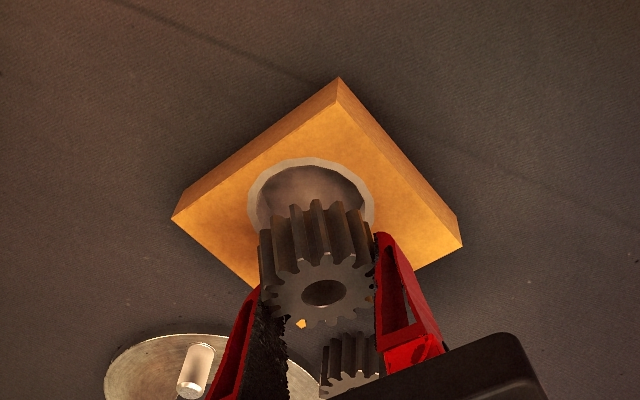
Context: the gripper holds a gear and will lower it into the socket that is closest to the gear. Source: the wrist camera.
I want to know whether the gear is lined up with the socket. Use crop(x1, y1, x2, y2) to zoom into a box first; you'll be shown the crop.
crop(200, 120, 420, 340)
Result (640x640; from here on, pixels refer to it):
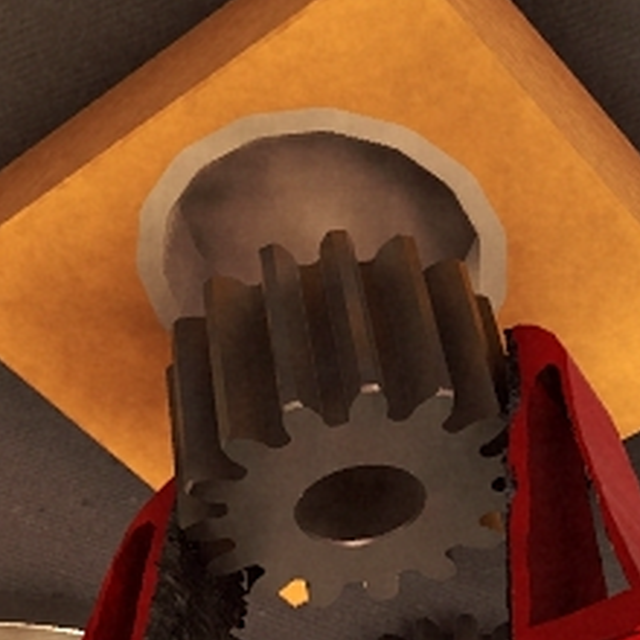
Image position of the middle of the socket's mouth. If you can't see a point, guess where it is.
[321, 267]
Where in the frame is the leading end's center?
[330, 346]
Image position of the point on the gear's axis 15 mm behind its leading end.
[347, 437]
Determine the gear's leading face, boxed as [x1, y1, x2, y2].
[166, 227, 490, 450]
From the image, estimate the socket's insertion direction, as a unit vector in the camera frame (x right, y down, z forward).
[0.07, -0.59, 0.80]
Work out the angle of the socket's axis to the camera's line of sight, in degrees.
38
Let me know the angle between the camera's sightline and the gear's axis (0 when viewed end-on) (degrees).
49
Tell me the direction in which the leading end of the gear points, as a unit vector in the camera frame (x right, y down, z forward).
[-0.15, -0.69, 0.71]
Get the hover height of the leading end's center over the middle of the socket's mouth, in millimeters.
16.7
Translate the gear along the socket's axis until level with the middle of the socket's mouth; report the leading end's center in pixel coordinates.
[340, 267]
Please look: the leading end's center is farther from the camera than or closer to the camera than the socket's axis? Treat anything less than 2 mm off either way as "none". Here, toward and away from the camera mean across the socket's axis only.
none
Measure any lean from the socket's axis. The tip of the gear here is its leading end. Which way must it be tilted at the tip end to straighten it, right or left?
right
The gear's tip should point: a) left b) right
b
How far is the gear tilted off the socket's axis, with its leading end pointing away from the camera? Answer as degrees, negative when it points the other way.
-7
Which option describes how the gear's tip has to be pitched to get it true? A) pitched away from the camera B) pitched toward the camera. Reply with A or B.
A
